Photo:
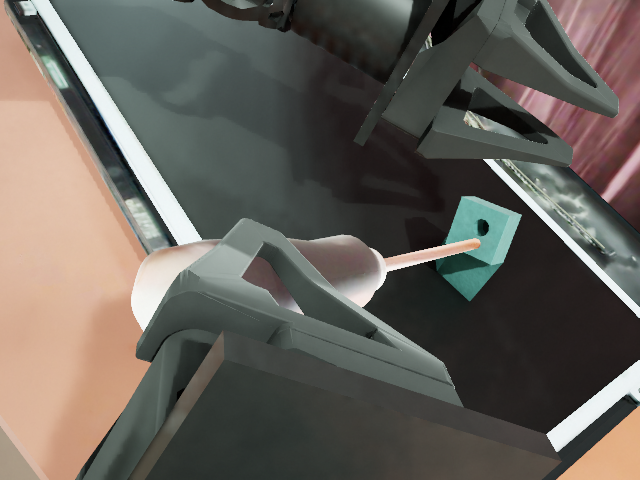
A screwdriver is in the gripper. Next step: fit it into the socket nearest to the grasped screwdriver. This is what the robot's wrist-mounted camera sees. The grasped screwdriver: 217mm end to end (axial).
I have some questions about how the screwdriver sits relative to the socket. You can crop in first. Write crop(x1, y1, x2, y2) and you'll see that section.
crop(420, 180, 520, 280)
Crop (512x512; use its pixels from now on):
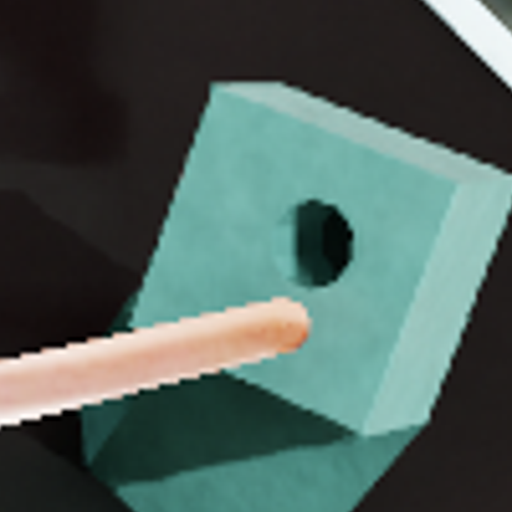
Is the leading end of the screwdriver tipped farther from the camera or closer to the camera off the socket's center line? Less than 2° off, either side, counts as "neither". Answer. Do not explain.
neither
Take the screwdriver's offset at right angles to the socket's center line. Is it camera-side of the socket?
No.
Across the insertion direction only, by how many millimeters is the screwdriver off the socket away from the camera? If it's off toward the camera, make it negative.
+2.3 mm
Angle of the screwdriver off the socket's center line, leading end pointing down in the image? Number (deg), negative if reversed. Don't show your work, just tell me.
0
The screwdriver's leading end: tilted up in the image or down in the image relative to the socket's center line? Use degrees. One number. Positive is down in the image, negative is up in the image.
0
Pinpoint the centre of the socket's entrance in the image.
(312, 244)
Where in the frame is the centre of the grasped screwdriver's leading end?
(284, 325)
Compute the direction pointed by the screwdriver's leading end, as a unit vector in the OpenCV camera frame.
[0.61, -0.06, 0.79]
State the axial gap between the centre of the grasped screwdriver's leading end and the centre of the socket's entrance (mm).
4.9 mm
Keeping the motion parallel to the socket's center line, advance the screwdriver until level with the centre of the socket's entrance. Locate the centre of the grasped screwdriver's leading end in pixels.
(302, 322)
